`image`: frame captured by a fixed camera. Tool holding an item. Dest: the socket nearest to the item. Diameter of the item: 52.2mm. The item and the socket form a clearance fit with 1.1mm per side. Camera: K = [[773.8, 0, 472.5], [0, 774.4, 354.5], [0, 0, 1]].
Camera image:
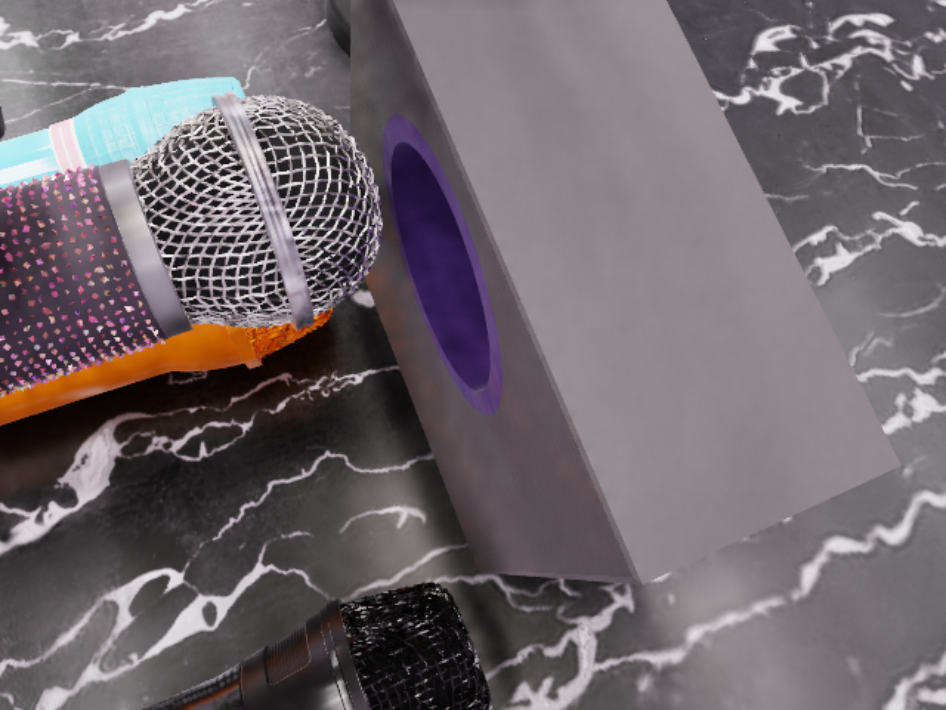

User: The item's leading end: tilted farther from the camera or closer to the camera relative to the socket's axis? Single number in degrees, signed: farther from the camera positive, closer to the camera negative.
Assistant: +1
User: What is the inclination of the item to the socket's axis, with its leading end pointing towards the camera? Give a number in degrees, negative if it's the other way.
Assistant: -1
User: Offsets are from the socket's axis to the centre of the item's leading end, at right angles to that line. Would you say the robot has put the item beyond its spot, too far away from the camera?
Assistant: Yes
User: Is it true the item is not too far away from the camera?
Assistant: No
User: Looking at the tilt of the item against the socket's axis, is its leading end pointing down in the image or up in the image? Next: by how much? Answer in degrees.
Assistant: Up, 1°
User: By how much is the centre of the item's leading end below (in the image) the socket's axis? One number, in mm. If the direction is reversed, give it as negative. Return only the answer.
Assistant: -22.2
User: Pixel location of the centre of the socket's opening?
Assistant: (436, 270)
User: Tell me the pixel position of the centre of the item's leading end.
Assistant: (373, 182)
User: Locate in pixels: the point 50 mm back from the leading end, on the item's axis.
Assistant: (151, 249)
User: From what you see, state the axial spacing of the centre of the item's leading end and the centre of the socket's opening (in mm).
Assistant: 3.9 mm
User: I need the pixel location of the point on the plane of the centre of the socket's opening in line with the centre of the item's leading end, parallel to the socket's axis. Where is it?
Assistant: (389, 177)
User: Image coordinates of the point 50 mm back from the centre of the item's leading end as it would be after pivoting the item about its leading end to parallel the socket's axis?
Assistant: (150, 246)
